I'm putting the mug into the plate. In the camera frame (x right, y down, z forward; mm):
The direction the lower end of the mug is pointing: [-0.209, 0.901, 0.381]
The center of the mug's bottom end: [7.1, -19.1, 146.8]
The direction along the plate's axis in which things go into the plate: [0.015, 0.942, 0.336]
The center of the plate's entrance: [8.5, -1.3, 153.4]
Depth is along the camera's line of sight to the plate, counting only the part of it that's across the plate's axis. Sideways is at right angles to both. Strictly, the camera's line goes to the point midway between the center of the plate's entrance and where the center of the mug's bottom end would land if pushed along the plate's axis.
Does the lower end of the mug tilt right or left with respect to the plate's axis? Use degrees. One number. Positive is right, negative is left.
-13
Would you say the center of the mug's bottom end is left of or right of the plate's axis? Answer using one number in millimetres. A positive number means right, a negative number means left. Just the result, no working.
-1.1
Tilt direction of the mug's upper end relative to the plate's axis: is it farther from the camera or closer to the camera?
Closer
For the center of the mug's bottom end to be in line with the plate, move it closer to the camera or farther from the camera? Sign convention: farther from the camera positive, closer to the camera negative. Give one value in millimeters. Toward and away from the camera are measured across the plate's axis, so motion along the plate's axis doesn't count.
0.3
